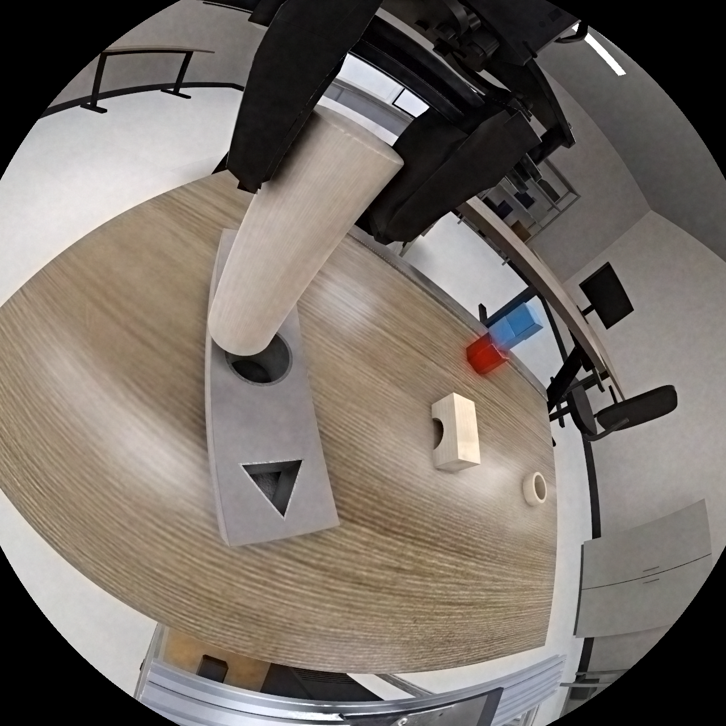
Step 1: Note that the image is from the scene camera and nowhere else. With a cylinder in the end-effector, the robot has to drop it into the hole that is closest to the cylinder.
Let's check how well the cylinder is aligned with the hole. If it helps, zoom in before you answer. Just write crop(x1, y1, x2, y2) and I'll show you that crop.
crop(20, 50, 390, 420)
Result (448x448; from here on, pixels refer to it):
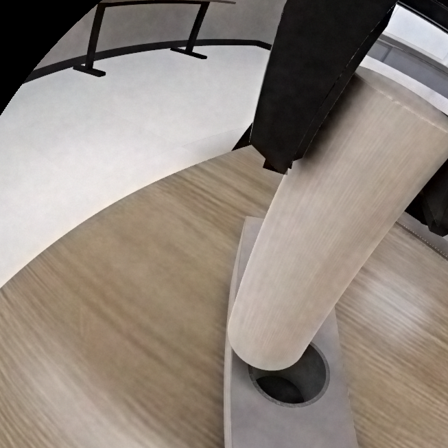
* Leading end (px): [266, 335]
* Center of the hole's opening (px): [290, 368]
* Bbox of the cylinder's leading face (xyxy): [227, 303, 304, 371]
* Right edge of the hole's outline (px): [325, 381]
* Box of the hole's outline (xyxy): [252, 336, 326, 403]
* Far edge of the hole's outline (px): [299, 338]
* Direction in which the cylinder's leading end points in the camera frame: [-0.58, 0.46, 0.67]
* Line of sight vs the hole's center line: 34°
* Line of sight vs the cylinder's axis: 38°
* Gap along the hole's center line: 13 mm
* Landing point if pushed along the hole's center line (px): [261, 354]
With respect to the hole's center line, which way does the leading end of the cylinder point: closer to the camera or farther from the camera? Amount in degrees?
Closer, 1°
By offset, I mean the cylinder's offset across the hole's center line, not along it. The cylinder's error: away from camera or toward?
Away from the camera.
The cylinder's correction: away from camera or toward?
Toward the camera.
